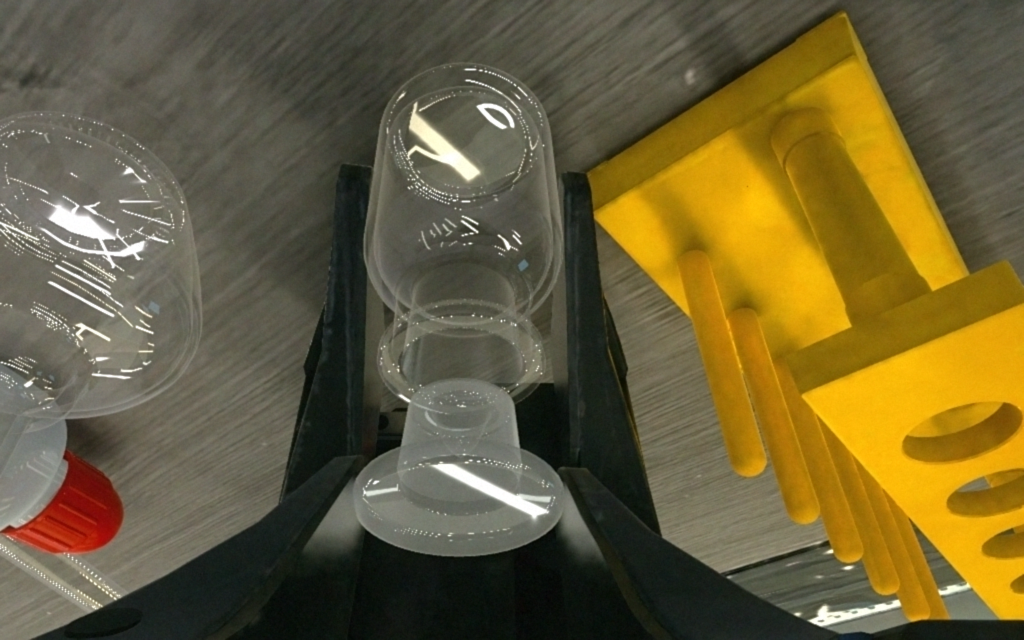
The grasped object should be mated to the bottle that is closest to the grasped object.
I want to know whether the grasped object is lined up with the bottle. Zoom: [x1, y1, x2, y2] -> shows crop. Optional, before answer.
[340, 260, 600, 520]
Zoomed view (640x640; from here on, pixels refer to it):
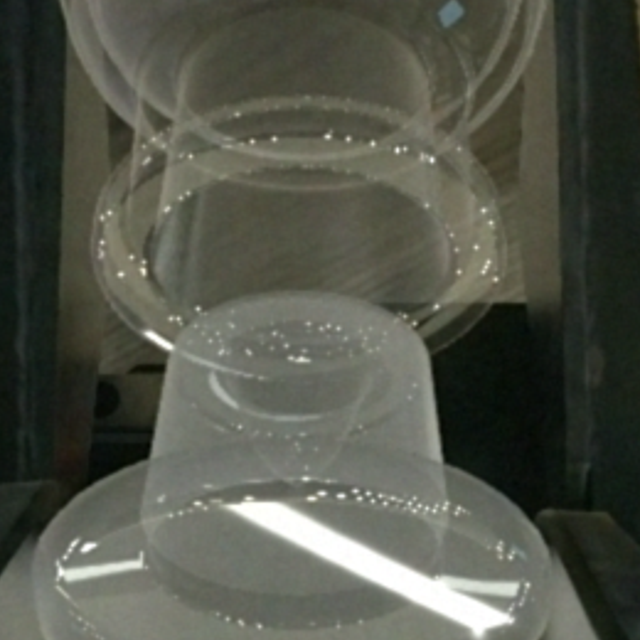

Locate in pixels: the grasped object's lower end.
x=299, y=369

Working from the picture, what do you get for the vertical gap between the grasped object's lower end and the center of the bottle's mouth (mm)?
3.8 mm

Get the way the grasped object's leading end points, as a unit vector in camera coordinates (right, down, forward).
[-0.02, -0.74, 0.67]

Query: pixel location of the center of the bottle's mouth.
x=300, y=269

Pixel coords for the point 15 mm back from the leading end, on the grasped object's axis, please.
x=295, y=532

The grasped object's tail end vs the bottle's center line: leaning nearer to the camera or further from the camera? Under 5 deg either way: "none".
none

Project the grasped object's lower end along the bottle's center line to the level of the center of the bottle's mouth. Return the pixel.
x=300, y=331

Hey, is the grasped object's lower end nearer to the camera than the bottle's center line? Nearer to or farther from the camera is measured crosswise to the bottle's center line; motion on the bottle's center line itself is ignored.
No

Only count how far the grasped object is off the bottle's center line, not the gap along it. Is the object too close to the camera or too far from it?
Too far
